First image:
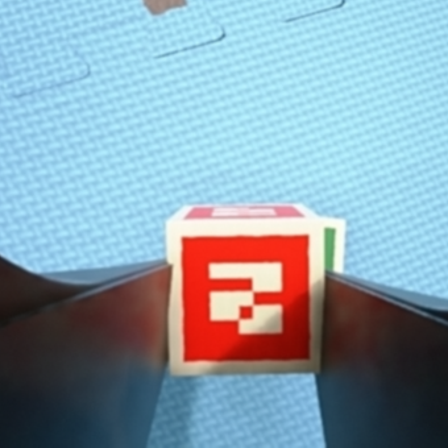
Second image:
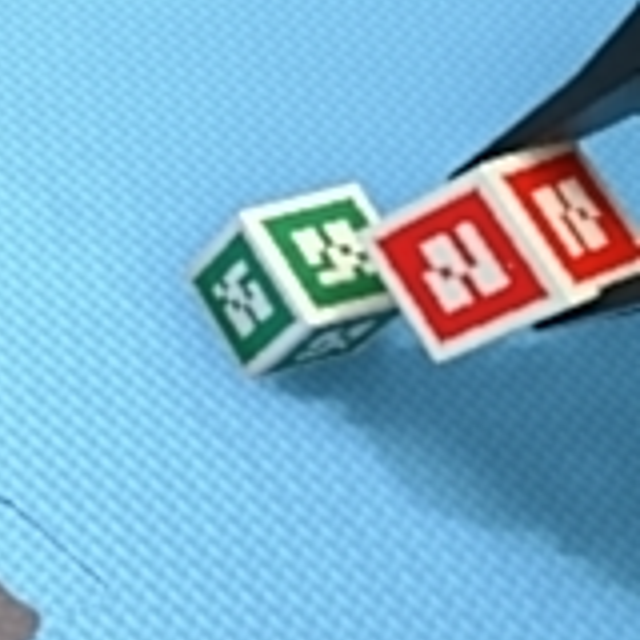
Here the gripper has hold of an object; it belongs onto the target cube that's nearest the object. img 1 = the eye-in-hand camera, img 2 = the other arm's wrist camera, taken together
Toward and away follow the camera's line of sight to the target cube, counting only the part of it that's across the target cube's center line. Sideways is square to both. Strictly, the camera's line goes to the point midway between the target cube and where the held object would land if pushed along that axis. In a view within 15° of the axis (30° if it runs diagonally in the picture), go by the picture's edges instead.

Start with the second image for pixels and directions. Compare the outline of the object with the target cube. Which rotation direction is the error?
Counterclockwise
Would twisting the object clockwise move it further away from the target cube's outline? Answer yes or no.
No
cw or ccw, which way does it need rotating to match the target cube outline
cw
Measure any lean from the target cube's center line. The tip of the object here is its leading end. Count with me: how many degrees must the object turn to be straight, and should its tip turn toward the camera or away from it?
11 degrees, away from the camera.
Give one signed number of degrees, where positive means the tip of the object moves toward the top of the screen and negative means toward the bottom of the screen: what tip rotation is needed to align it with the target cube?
-12
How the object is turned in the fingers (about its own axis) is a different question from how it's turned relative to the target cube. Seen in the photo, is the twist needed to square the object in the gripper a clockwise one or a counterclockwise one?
It's a clockwise twist.
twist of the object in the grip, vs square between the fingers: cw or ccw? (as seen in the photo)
ccw
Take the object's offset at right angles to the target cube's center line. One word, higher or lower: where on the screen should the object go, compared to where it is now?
higher
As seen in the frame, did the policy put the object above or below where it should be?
Below
